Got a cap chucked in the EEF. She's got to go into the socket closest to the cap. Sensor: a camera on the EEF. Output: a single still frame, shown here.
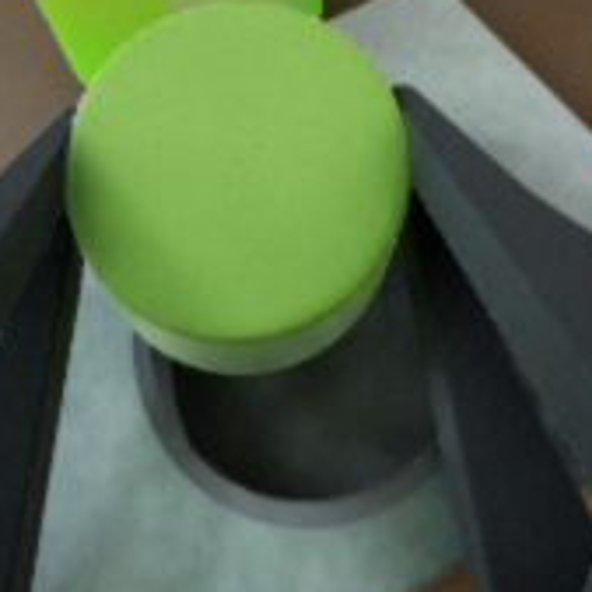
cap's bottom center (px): (242, 199)
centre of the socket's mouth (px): (302, 298)
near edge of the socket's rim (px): (377, 483)
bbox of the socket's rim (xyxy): [148, 155, 469, 500]
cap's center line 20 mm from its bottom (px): (236, 147)
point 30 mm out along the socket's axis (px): (264, 193)
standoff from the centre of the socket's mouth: 9.2 mm
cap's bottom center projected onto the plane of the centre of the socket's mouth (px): (254, 228)
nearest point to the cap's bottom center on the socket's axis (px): (292, 269)
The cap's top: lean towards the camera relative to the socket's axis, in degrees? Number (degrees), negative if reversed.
13
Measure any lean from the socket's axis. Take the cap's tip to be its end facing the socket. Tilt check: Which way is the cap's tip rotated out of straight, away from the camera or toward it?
The tip is rotated 13° away from the camera.
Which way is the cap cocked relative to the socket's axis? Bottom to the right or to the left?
left
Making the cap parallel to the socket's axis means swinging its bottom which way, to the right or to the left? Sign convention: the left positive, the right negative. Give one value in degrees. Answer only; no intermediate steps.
-6
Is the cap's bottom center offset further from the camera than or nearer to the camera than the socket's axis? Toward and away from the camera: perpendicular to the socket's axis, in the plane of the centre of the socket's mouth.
further
